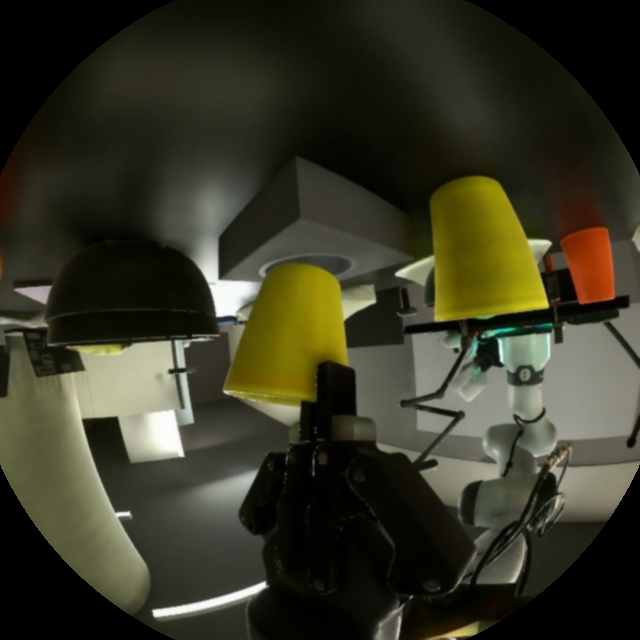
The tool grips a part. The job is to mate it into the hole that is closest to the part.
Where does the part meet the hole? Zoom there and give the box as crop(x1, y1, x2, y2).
crop(180, 250, 410, 480)
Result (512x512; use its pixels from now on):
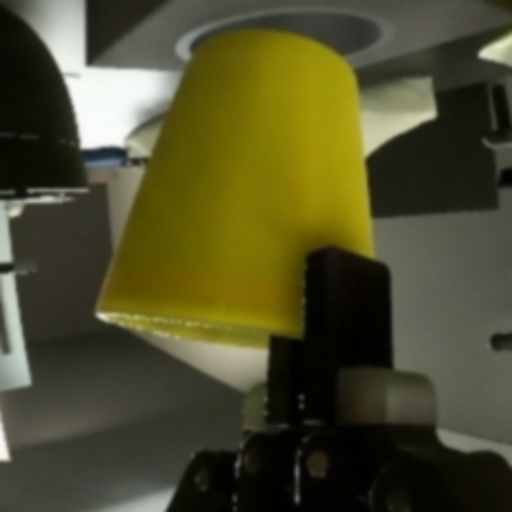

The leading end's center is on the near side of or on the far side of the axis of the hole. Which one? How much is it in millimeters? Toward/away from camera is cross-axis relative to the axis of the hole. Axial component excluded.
Can't tell exactly from this view: somewhere between 7.0 mm to the near side and 5.0 mm to the far side. I'd look again from closer, or from another side.

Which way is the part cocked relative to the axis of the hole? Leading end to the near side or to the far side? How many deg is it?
20.2° to the far side

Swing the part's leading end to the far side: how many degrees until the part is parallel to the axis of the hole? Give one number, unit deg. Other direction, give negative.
-20.2
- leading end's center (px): (272, 77)
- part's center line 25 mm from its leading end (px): (262, 147)
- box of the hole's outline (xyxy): [189, 12, 382, 67]
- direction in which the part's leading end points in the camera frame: [0.09, -0.91, 0.40]
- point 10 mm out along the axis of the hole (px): (288, 73)
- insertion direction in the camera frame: [-0.09, -0.99, 0.06]
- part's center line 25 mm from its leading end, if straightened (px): (278, 154)
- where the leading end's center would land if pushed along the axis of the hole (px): (269, 45)
